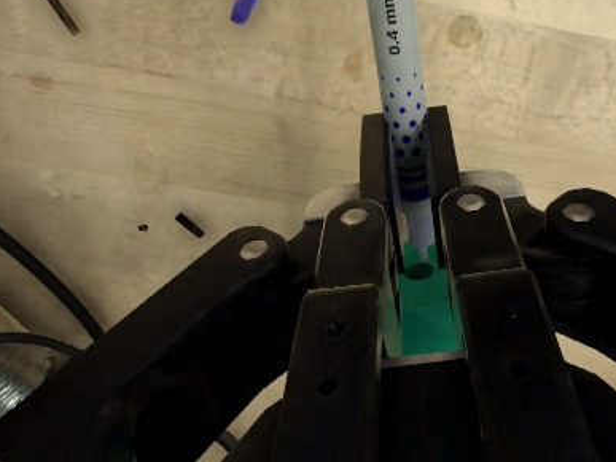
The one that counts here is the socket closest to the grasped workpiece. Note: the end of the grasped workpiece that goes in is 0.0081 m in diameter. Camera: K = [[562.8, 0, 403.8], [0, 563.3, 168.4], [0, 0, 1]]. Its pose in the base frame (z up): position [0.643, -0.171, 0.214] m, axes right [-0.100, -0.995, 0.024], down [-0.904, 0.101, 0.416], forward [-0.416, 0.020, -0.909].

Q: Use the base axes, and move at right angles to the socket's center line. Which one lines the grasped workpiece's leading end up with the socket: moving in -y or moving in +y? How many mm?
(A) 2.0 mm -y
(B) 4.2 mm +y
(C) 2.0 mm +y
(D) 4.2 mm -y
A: C
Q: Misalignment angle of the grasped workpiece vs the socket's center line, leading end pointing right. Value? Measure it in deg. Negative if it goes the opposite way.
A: 1
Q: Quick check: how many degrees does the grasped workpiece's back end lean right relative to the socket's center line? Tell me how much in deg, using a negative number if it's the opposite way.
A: -1
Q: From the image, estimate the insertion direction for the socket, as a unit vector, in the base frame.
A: [-1.00, 0.00, 0.00]
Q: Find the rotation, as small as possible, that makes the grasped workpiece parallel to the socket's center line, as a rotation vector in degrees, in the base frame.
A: [0, 8, -1]
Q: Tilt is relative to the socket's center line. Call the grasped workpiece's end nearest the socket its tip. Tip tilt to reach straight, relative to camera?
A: 8° toward the camera.
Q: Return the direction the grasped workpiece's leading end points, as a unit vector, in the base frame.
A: [-0.99, -0.02, -0.15]
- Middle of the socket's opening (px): (418, 271)
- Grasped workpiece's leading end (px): (424, 259)
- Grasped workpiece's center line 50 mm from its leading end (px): (405, 109)
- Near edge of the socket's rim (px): (419, 280)
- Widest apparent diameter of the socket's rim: 30 px
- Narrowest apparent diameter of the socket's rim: 18 px
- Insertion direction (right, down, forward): [0.10, 0.90, 0.42]
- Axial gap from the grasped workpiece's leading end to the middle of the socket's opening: 3.7 mm
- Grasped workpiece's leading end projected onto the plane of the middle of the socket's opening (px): (425, 270)
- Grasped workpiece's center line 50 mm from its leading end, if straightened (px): (408, 98)
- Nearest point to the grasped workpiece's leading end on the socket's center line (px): (417, 260)
